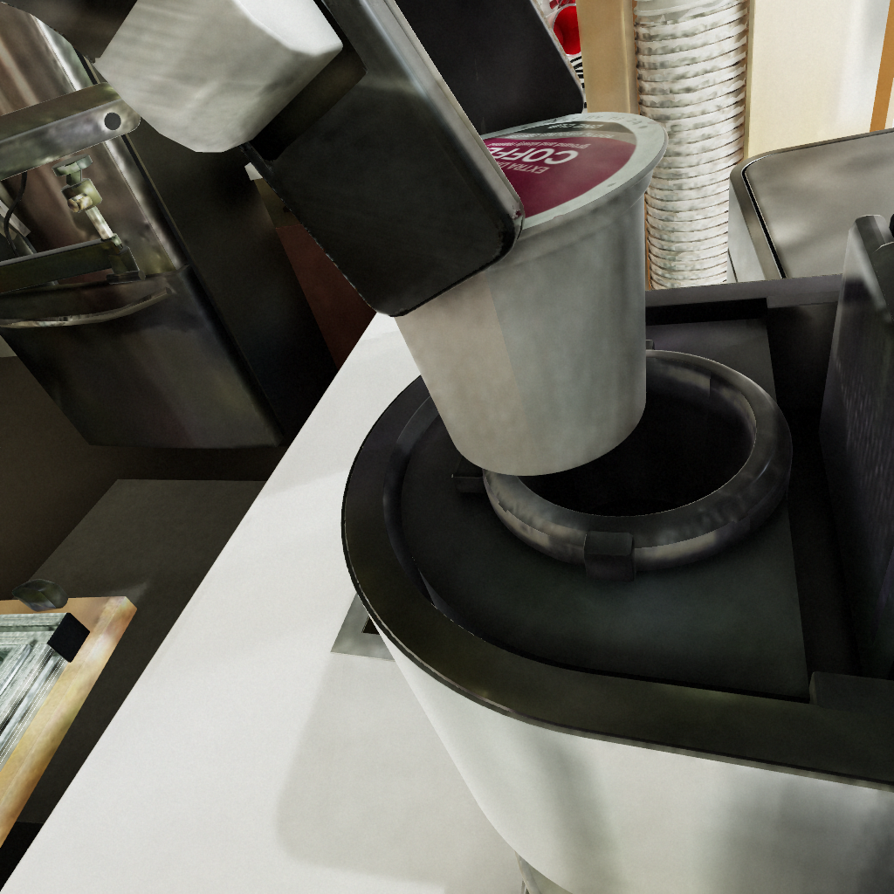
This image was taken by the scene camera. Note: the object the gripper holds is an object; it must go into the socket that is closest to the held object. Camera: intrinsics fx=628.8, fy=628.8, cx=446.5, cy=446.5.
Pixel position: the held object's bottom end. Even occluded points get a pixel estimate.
(544, 410)

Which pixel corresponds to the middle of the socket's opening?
(623, 425)

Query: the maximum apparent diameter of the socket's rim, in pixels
248

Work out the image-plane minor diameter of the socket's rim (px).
156

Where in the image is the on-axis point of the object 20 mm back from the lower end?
(523, 319)

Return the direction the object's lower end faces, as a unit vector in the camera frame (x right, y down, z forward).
[0.28, 0.75, 0.60]

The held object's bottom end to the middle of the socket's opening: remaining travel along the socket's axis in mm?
6.7 mm

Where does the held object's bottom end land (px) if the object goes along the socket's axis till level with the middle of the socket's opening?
(550, 436)

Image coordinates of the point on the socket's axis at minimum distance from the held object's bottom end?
(620, 398)

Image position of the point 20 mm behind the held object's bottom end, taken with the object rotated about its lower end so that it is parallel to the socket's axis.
(526, 319)

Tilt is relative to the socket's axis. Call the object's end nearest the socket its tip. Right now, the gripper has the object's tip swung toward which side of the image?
Right

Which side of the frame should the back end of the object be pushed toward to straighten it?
Right

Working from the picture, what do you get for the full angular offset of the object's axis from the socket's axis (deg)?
2
